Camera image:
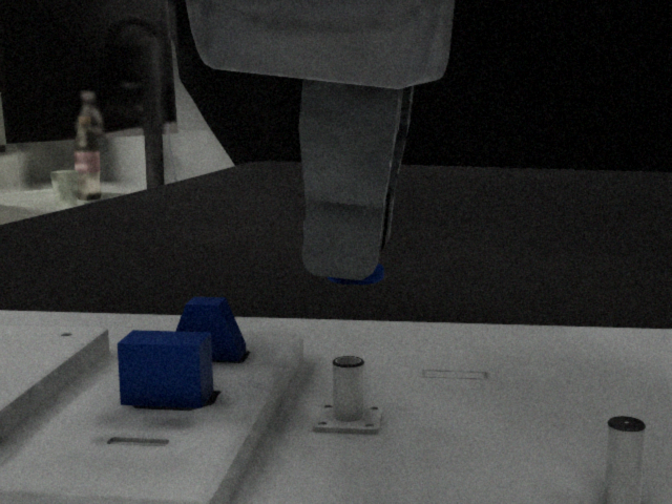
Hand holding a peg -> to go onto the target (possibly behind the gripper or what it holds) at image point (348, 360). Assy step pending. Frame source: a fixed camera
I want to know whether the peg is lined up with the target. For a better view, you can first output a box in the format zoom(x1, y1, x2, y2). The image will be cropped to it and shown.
zoom(300, 250, 450, 400)
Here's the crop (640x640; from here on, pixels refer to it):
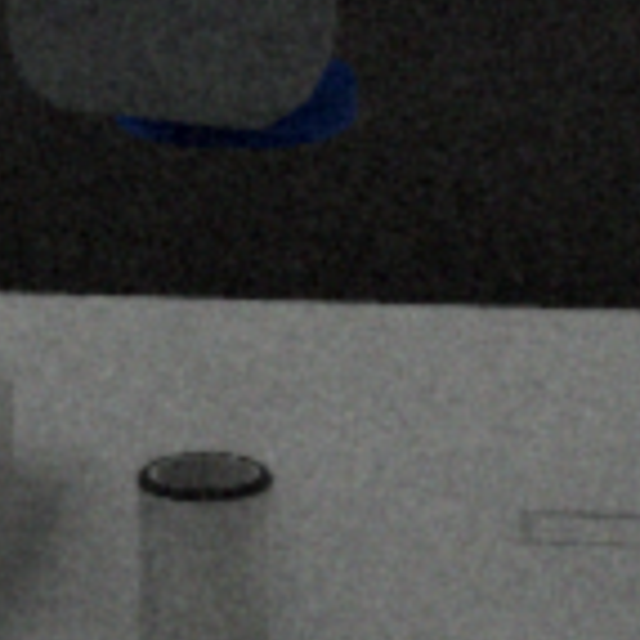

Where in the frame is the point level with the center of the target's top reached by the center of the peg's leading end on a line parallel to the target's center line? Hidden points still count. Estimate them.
(235, 484)

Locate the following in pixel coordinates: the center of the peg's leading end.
(234, 124)

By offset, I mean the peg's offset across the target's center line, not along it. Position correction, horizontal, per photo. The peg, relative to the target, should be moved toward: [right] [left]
Left

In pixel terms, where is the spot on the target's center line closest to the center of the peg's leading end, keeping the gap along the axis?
(203, 115)

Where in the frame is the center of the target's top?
(204, 471)
